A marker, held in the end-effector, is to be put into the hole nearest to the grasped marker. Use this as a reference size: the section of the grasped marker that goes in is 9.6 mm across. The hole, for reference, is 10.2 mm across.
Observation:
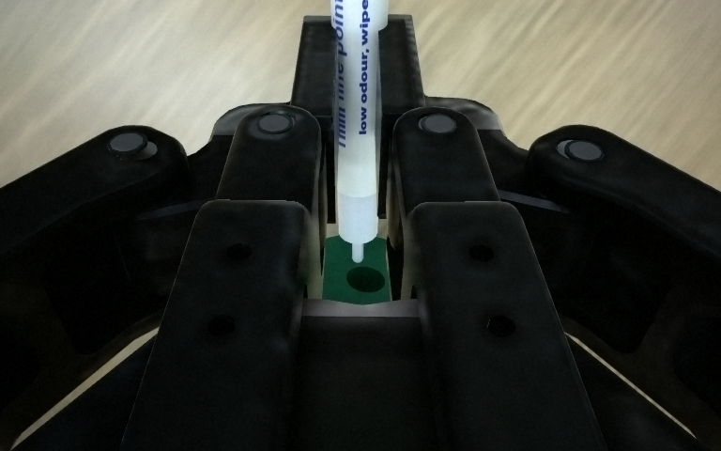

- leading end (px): (357, 261)
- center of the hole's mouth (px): (365, 279)
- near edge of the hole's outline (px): (363, 292)
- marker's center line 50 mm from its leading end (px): (359, 84)
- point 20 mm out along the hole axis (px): (377, 216)
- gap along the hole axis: 4.3 mm
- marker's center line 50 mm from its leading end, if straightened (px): (389, 78)
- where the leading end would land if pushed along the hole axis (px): (355, 274)
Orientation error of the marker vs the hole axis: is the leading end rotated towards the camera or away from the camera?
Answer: away
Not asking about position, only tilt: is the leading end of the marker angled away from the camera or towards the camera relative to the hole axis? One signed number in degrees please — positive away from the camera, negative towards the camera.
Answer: 6
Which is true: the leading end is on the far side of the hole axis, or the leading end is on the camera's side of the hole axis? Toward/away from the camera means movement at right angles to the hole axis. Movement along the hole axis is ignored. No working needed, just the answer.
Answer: far side
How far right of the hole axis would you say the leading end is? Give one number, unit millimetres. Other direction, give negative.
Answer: -2.8
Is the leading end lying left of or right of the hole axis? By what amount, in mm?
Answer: left, 2.8 mm
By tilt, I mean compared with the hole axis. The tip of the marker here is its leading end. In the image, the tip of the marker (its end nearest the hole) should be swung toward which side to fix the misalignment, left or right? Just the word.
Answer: left
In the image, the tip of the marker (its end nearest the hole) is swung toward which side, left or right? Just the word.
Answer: right
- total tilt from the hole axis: 9 degrees
